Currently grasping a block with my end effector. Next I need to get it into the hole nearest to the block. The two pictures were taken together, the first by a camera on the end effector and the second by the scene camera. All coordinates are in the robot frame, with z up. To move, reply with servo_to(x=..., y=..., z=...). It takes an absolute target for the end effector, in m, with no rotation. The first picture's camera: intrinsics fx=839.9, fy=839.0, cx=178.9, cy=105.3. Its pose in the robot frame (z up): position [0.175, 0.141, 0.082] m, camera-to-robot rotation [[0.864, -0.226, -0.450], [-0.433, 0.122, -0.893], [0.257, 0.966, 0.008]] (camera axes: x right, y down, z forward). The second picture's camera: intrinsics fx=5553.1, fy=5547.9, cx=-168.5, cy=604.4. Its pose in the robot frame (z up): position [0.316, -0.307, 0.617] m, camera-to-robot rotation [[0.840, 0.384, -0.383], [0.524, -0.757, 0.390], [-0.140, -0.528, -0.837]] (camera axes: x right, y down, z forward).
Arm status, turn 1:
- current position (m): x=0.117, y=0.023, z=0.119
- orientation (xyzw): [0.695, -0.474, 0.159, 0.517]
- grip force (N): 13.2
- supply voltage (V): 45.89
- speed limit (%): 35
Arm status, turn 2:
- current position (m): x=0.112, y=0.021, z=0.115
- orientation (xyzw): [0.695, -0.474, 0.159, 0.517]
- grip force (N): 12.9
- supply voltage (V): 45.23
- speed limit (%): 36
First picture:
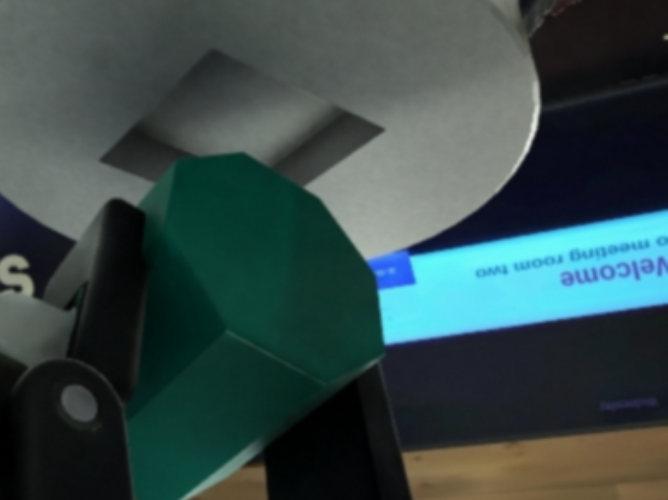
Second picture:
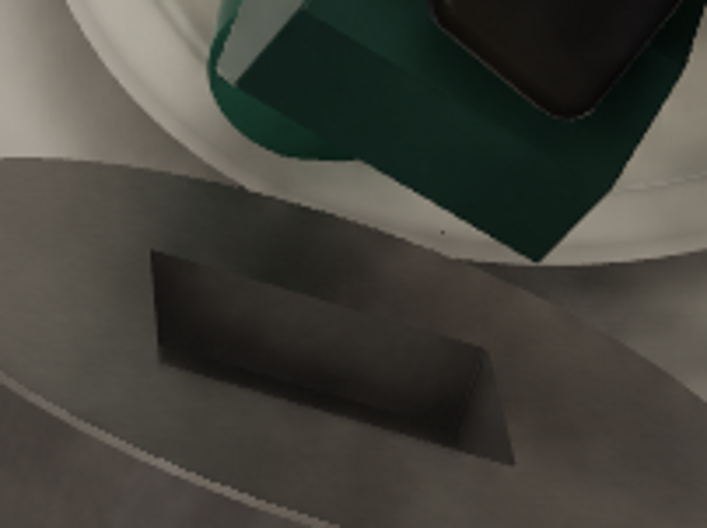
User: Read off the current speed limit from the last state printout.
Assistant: 36%
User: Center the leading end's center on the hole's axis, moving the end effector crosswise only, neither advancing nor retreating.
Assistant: servo_to(x=0.115, y=0.019, z=0.116)
